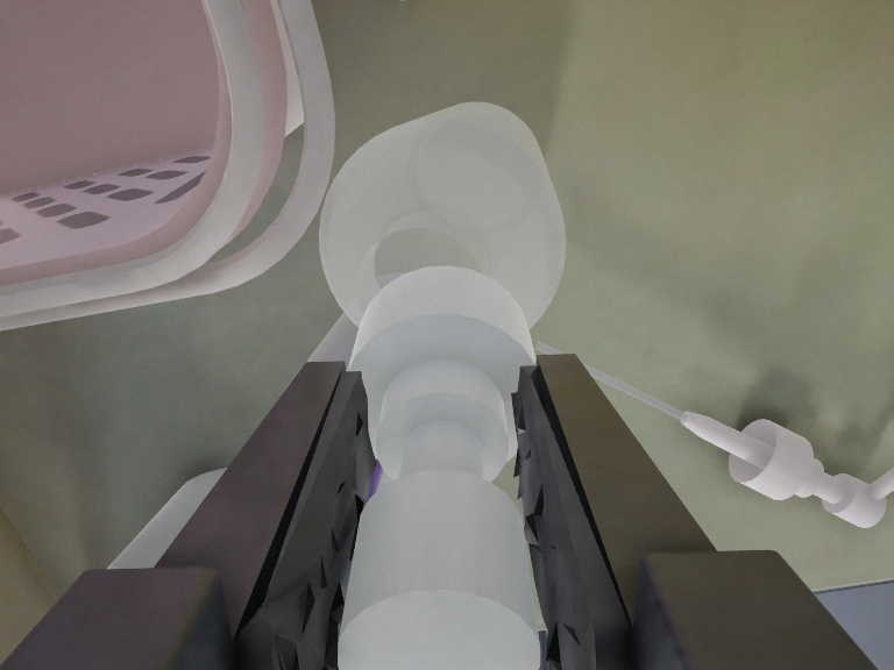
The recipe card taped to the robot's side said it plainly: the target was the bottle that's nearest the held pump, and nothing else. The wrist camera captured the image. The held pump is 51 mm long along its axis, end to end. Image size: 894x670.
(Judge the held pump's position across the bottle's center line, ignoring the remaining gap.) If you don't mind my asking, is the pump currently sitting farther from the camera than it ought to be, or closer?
farther

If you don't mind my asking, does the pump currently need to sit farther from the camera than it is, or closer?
closer

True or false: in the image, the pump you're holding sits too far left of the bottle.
False

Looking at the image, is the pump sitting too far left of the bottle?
No

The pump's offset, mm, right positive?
6 mm

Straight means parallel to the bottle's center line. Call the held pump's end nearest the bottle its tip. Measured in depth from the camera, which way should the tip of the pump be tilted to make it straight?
Away from the camera

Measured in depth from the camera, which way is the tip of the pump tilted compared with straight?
Toward the camera

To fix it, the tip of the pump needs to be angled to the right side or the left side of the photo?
It needs to be angled to the right side.

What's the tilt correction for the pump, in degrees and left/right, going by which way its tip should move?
7° right
